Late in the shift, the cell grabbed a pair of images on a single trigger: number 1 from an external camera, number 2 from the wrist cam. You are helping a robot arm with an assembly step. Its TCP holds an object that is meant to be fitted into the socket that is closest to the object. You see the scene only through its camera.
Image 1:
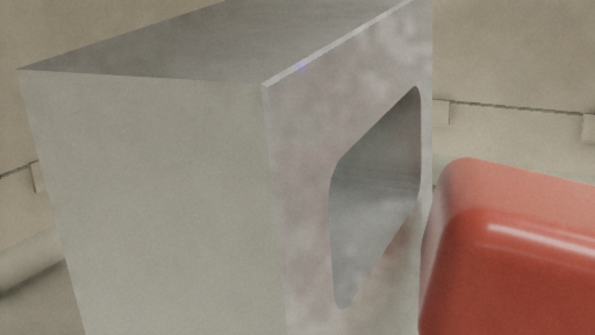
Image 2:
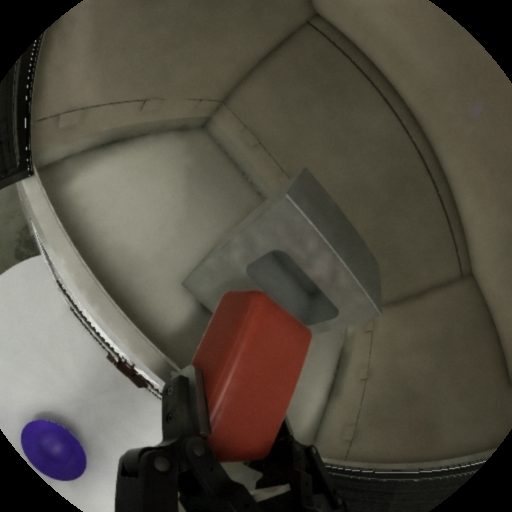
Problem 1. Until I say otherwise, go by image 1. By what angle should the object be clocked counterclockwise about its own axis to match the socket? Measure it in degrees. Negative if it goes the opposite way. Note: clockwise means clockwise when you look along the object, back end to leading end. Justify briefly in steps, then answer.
Across its leading end, its midline runs from (415, 290) to (443, 184)
Matched to the socket, that would run from (416, 284) to (443, 189)
So it's rolled about 13° clockwise
=> +13
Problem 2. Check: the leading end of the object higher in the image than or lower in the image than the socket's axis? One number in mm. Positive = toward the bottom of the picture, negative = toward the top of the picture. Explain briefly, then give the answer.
Leading end at (429, 238), socket at (383, 186)
Gap along the axis ≈ 12.1 mm
Pushed straight in, it lands at (382, 231)
Its miss has a component of 44.6 px toward the bottom of the picture
Scale that way ≈ 4.0 px/mm
Offset = 44.6 / 4.0 = 11.2 mm
=> +11.2
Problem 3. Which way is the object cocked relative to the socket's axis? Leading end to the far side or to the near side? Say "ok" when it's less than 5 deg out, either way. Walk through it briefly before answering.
If it were straight, the object would be seen about 77° from end-on
It's seen about 94° from end-on
Its back end leans 94 - 77 = 17° to the far side, so its leading end points to the near side
=> near side
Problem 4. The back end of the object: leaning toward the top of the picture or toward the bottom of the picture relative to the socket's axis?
down
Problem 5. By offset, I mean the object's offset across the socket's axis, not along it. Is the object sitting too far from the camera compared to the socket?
Yes
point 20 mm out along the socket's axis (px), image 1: (465, 196)
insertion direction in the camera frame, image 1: [-0.89, -0.11, 0.43]
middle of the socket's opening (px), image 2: (293, 293)
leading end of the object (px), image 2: (273, 310)
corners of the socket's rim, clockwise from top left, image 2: (241, 269), (279, 244), (343, 315), (302, 327)
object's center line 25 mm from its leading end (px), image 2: (259, 346)
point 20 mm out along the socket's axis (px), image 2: (284, 317)
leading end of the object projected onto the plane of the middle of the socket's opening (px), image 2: (279, 296)
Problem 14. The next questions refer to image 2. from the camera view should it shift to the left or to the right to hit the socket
to the right
